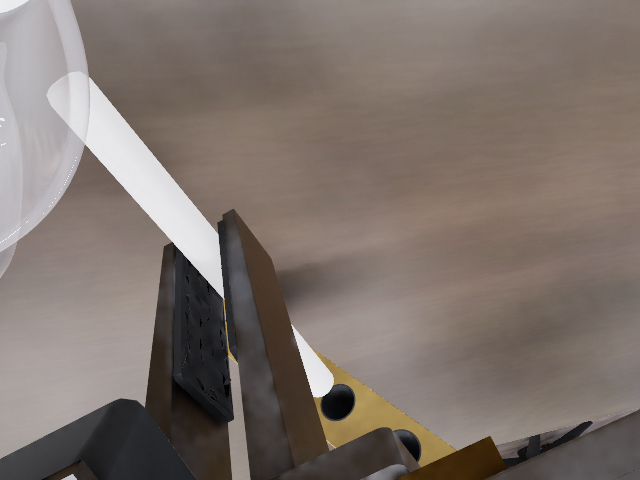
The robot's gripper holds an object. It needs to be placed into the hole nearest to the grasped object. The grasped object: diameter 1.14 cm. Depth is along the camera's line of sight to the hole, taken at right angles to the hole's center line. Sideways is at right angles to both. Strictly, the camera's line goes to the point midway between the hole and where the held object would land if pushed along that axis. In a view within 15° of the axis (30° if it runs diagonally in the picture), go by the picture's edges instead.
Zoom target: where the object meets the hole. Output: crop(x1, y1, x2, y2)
crop(270, 320, 380, 430)
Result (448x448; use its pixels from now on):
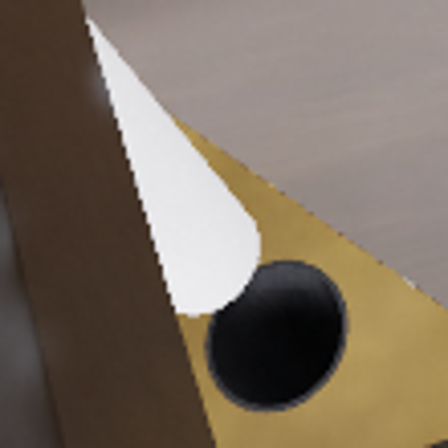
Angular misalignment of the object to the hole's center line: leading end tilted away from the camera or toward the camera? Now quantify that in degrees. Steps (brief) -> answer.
Leading end at [207, 262]
10 mm back along its center line: [160, 206]
If it were straight, that would be at [161, 219]
The difference has a component of 10.4 px away from the camera
At about 9.12 px/mm, that's 10.4 / 9.12 = 1.1 mm
Its rear end leans asin(1.1 / 10) = 6° that way, so its leading end points toward the camera
So: toward, 6°
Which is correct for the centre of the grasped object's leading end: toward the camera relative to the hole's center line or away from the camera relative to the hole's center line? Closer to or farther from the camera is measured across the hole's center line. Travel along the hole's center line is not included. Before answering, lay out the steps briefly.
Leading end at [207, 262], hole at [275, 334]
Gap along the axis ≈ 5.9 mm
Pushed straight in, it lands at [233, 286]
Its miss has a component of 63.6 px away from the camera
Scale that way ≈ 9.21 px/mm
Offset = 63.6 / 9.21 = 6.9 mm
So: away
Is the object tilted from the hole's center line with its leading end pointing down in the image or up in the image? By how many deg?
down, 4°
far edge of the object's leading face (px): [173, 231]
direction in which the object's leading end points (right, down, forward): [0.43, 0.67, 0.60]
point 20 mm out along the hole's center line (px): [185, 250]
